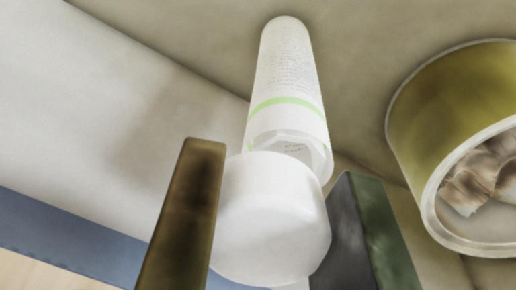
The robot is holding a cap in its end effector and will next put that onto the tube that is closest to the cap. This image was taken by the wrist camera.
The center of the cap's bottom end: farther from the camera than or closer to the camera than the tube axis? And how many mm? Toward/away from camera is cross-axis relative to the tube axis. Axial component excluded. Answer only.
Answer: closer, 4 mm

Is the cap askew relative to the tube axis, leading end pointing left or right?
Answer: left

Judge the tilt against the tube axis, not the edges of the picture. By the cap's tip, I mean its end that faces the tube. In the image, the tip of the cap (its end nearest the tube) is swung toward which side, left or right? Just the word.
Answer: left

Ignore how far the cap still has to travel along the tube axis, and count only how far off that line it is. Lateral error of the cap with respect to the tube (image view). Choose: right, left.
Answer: Left

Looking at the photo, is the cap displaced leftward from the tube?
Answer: Yes

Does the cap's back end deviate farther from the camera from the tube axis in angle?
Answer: no

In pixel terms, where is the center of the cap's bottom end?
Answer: [263, 196]

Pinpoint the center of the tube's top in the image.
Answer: [286, 166]

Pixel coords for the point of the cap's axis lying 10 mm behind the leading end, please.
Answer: [263, 233]

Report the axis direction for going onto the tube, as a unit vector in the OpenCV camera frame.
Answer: [0.06, -0.60, 0.80]

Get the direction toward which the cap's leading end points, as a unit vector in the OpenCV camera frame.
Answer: [0.01, -0.55, 0.84]

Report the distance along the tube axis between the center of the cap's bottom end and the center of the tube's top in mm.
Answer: 14 mm

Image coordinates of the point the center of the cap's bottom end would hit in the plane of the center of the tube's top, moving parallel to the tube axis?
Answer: [266, 154]

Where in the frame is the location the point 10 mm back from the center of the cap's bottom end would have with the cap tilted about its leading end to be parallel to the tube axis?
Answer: [261, 235]

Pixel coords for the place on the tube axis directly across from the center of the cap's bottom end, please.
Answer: [287, 209]
